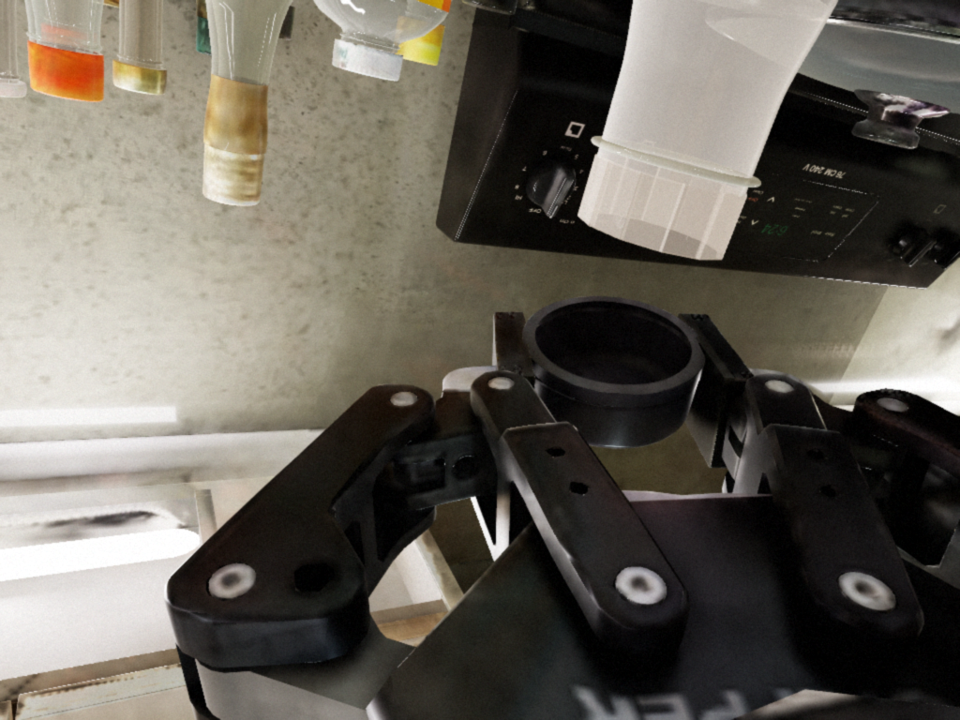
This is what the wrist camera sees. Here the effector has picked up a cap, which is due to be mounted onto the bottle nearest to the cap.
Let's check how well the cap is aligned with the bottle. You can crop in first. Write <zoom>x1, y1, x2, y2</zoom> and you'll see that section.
<zoom>480, 160, 790, 470</zoom>
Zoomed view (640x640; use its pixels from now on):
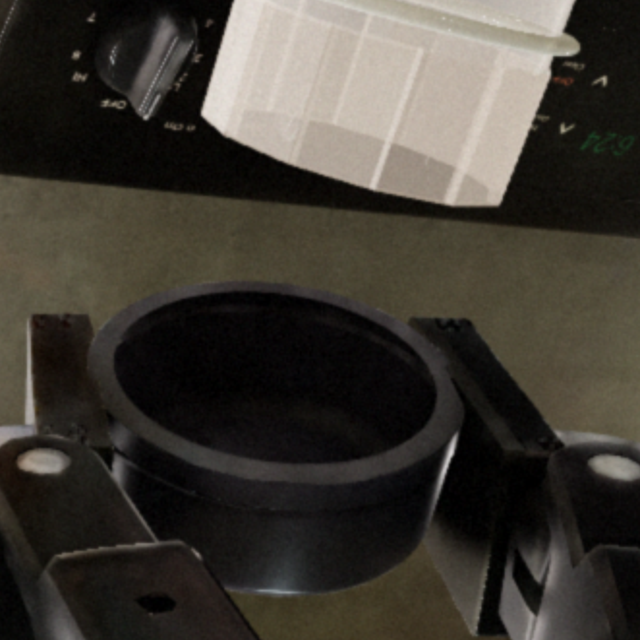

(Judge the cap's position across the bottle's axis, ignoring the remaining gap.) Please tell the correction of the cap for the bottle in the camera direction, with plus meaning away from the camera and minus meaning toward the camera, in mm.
+17.3 mm

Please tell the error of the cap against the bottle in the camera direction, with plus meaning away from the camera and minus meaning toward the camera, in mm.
-17.3 mm

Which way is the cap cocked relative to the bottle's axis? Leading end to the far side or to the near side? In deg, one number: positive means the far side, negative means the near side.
-14

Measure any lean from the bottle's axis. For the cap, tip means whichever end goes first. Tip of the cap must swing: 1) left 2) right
2

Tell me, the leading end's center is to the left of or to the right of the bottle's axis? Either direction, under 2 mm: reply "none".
none

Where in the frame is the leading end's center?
(273, 368)

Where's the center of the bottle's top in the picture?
(350, 153)

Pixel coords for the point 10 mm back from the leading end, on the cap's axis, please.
(262, 442)

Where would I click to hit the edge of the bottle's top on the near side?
(341, 181)

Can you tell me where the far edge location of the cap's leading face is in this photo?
(296, 281)

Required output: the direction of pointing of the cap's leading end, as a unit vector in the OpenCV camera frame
[0.01, -0.82, -0.57]

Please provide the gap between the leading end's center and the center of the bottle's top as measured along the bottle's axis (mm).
21.9

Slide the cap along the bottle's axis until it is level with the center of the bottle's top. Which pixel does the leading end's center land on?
(337, 179)
